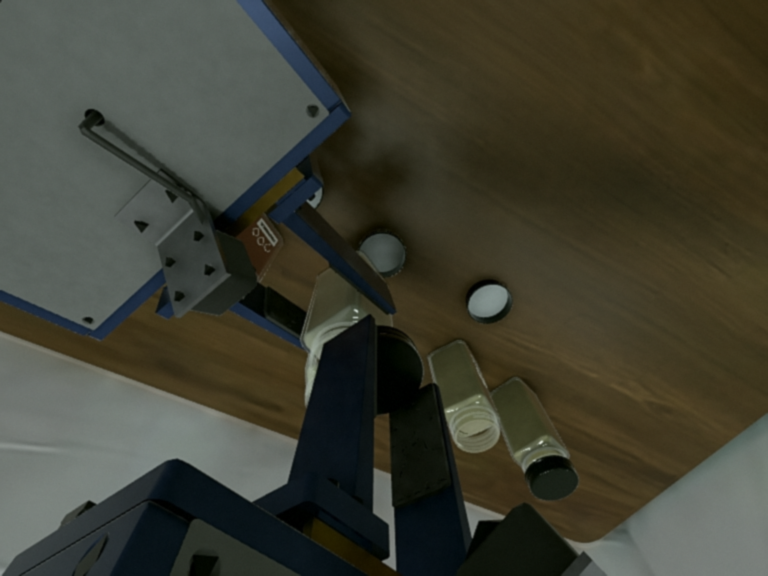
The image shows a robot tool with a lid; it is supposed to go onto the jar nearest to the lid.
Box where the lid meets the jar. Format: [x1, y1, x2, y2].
[260, 220, 480, 440]
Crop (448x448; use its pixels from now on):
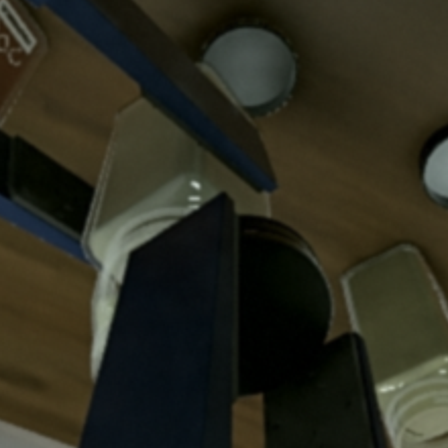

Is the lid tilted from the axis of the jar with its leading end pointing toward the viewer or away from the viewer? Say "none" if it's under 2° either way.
Away

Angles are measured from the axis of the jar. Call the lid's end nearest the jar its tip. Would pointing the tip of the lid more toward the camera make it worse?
No

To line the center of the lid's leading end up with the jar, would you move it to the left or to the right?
Left

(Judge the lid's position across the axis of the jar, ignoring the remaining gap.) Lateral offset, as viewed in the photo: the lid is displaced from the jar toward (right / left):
Right

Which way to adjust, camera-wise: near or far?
Far.

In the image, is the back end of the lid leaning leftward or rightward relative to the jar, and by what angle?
Rightward, 10°

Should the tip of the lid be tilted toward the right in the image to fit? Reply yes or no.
yes

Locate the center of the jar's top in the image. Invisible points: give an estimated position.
(175, 303)

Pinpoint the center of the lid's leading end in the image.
(236, 294)

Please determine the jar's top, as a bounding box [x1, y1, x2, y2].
[100, 240, 249, 360]

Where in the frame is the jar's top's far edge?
(175, 361)

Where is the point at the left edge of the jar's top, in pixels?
(100, 302)

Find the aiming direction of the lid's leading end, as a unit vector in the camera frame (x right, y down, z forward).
[-0.21, -0.34, 0.92]

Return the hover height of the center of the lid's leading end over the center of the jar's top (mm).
5.0 mm

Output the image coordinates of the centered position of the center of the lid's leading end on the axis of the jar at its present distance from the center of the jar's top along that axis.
(174, 316)

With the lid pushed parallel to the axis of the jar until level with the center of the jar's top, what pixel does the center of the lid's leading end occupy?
(235, 281)

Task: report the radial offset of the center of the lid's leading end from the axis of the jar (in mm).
15.8 mm
